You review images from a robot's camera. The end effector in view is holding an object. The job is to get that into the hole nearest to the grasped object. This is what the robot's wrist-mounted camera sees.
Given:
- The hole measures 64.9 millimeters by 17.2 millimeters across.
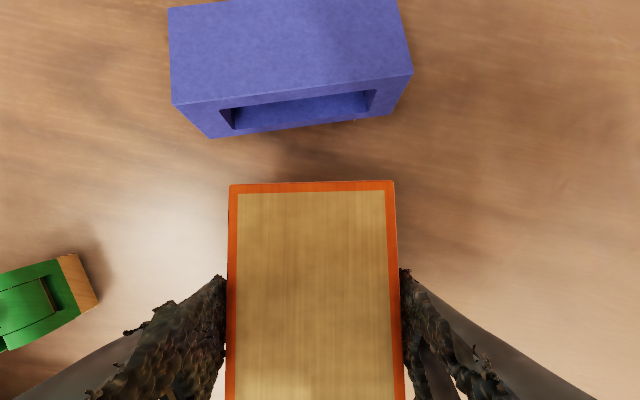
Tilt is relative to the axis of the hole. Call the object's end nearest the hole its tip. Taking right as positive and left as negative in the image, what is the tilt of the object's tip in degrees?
7°

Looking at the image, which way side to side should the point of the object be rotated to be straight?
Left

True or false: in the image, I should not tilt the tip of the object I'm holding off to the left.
False

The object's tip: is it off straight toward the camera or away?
Toward, by 4°.
